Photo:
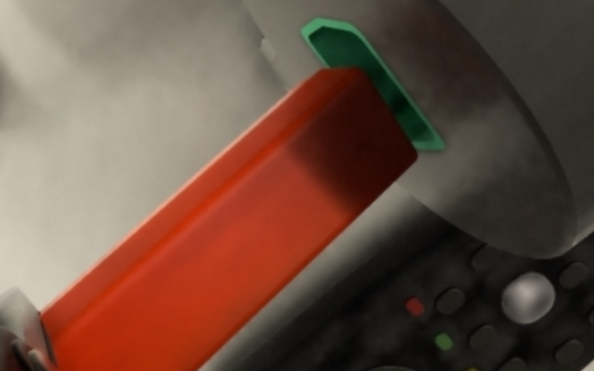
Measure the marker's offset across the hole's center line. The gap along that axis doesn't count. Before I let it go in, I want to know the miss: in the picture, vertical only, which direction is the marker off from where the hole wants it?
Down
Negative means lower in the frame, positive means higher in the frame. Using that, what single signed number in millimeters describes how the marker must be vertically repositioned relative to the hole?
+2.9 mm
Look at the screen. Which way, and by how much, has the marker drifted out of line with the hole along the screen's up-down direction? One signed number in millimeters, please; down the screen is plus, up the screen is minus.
+2.9 mm
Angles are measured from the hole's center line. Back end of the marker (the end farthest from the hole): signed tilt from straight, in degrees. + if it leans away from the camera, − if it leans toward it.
-19°
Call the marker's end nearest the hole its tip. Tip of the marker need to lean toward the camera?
Yes
